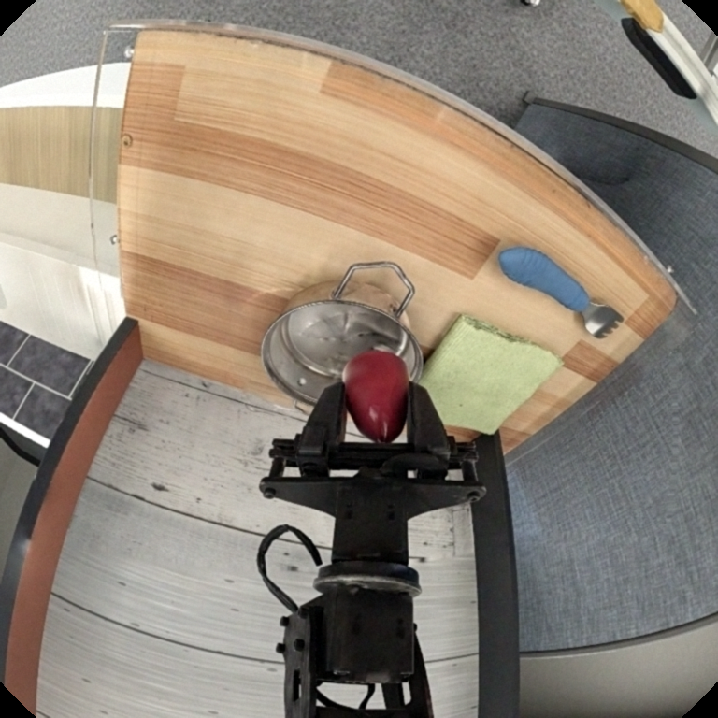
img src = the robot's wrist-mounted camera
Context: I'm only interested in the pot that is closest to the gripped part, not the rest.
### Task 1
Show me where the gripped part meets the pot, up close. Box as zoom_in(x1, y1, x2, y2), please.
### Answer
zoom_in(180, 170, 560, 550)
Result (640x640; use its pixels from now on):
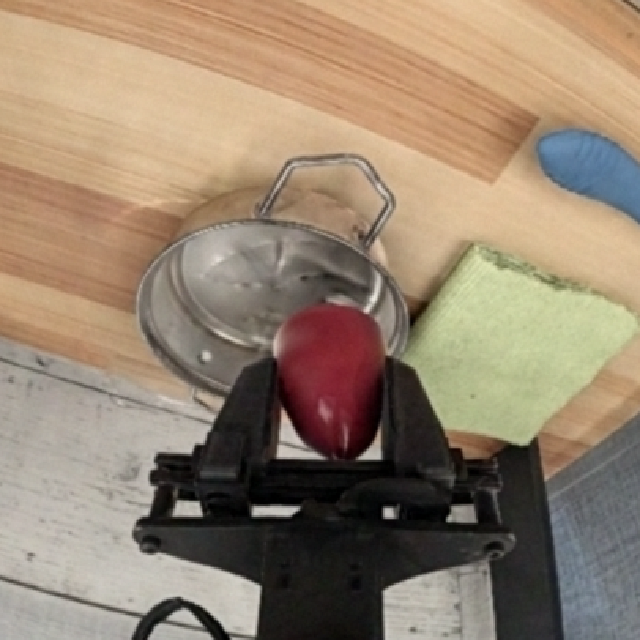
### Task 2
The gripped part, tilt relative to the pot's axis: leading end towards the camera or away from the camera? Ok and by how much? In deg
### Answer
5 deg away
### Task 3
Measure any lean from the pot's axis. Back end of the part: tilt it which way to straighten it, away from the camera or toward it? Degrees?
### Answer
Away from the camera, 5°
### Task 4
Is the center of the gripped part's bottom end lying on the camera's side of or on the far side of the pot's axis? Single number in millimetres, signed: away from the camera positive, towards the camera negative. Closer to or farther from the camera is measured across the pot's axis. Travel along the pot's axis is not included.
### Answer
4.0
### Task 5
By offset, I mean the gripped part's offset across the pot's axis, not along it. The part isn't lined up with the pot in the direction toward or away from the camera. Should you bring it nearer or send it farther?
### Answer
Nearer
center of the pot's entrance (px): [271, 331]
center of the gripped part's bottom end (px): [330, 347]
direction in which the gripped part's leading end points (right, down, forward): [0.05, -0.67, 0.74]
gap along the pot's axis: 2.4 mm
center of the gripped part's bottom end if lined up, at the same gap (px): [271, 336]
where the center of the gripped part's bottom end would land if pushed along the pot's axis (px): [330, 342]
